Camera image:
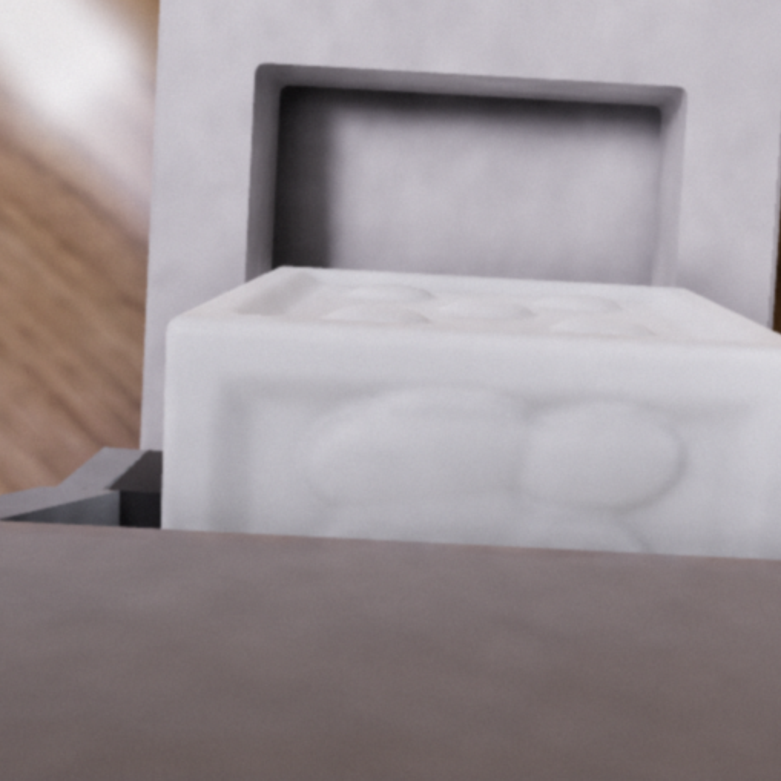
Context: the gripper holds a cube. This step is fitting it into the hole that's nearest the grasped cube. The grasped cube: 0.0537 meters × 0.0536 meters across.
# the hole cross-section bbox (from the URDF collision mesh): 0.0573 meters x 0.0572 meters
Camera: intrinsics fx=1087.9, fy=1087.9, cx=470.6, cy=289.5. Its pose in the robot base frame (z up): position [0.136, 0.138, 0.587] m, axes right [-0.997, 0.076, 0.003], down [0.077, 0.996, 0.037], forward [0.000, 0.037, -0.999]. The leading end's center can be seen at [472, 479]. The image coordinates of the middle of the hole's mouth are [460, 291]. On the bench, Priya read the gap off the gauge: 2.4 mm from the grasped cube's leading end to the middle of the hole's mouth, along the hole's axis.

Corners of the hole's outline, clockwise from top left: [255, 62], [688, 86], [661, 516], [234, 493]
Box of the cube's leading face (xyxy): [260, 264, 690, 685]
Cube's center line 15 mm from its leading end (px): [473, 514]
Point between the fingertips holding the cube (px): [473, 528]
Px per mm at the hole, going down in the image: 7.5
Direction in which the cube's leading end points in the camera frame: [-0.01, -0.10, 0.99]
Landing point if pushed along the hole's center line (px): [472, 475]

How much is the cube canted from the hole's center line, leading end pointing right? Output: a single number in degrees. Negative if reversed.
0

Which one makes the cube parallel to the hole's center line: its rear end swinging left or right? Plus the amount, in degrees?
0°

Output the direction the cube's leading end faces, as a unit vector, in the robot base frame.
[0.00, -0.06, -1.00]

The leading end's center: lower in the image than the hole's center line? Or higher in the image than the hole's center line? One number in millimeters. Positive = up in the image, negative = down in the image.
-24.6

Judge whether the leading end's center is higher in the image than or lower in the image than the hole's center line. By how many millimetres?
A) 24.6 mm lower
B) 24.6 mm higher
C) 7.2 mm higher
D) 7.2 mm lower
A

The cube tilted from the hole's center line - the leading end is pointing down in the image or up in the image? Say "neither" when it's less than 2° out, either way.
Up
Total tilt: 4°
